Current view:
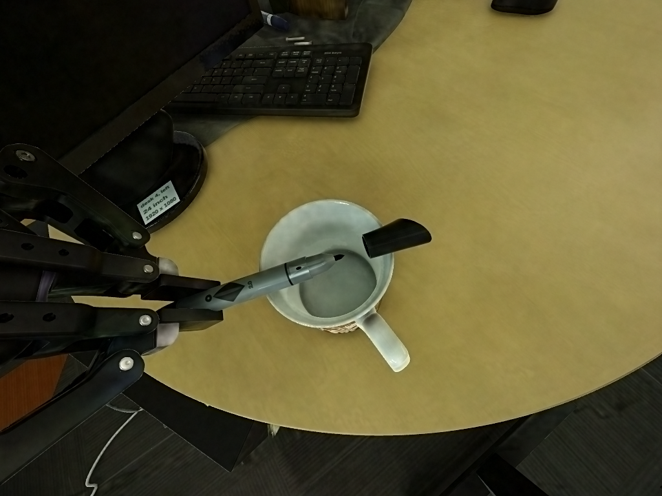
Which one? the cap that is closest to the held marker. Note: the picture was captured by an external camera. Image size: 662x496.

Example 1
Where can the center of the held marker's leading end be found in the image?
(344, 255)
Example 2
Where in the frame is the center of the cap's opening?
(366, 246)
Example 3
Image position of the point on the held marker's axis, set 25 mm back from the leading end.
(307, 267)
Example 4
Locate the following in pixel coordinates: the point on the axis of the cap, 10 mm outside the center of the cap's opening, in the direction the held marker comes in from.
(350, 251)
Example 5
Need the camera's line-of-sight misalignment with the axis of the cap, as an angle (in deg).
83
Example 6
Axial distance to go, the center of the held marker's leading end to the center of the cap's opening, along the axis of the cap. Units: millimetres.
14.2 mm
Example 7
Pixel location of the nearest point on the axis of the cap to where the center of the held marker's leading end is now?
(344, 253)
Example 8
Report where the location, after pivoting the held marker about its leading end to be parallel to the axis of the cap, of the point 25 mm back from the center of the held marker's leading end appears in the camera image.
(307, 267)
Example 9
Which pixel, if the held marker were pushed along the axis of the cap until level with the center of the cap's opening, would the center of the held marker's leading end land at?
(366, 248)
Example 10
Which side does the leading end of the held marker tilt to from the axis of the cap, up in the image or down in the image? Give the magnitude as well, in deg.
1 degree up
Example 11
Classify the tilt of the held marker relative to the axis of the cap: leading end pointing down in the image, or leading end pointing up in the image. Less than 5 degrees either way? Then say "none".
none
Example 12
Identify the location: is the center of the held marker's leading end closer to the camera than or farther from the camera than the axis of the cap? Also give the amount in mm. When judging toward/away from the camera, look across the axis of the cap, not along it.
Can't tell exactly from this view: probably between 9.0 mm closer and 12.0 mm farther. A closer look or another angle would help.
